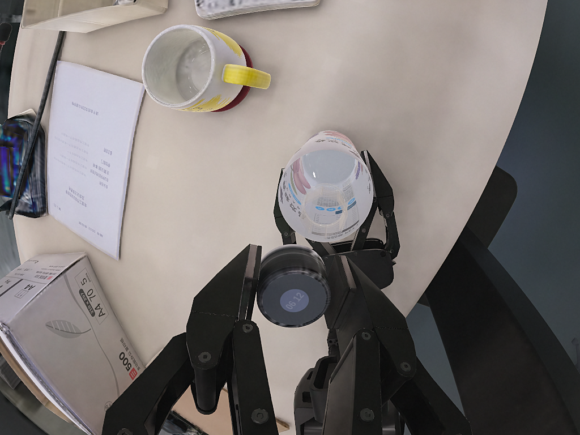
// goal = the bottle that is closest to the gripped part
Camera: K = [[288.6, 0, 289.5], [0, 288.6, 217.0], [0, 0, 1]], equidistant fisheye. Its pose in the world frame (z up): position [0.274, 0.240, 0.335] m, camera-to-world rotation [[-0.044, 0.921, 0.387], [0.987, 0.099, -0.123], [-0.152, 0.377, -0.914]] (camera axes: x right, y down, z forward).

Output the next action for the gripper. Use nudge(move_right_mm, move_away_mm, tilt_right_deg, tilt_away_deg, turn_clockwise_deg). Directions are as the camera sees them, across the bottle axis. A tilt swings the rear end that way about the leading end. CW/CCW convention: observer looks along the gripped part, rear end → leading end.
nudge(10.0, -16.3, -12, 5, 0)

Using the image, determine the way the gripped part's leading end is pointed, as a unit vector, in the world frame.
[0.06, -0.22, -0.97]

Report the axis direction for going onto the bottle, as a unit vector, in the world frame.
[0.00, 0.00, -1.00]

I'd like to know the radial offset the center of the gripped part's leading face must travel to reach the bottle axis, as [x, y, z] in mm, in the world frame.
[-15.2, 11.7, 0.0]

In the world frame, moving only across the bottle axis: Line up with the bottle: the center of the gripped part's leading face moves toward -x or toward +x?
-x
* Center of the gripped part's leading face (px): (291, 275)
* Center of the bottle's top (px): (323, 217)
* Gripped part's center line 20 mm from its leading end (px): (294, 300)
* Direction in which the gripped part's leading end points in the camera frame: [-0.07, -0.33, 0.94]
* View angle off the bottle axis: 22.3°
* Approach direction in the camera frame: [0.15, -0.38, 0.91]
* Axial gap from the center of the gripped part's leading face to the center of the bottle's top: 36.1 mm
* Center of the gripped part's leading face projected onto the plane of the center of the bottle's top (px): (300, 240)
